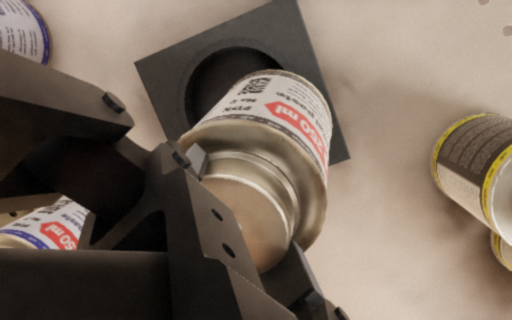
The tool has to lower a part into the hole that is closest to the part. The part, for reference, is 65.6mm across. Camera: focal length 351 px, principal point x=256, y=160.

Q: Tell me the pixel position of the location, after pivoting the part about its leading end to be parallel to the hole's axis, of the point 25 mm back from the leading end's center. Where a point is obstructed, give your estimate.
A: x=271, y=132

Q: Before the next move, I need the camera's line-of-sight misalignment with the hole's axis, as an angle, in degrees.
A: 10.0

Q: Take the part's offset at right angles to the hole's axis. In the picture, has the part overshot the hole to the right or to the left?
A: It has overshot to the right.

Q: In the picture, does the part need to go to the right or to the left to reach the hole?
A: It needs to go to the left.

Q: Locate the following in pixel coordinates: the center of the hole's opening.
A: x=238, y=105

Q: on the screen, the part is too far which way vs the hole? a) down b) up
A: a

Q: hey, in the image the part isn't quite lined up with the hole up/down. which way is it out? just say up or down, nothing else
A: down

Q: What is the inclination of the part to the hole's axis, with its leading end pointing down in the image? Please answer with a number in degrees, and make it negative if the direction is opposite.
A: -13.7

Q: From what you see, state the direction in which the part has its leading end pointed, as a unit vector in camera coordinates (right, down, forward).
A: [0.21, -0.45, 0.87]

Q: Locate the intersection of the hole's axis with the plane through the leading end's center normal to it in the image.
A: x=233, y=107

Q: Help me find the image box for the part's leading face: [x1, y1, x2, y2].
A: [219, 69, 331, 175]

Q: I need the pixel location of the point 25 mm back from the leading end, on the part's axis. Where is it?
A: x=266, y=143

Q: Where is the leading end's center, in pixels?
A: x=274, y=126

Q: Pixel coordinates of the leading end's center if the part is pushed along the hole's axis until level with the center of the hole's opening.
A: x=276, y=121

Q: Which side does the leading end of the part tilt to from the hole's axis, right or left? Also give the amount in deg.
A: 5.9° right

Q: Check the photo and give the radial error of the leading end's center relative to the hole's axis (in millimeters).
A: 26.0
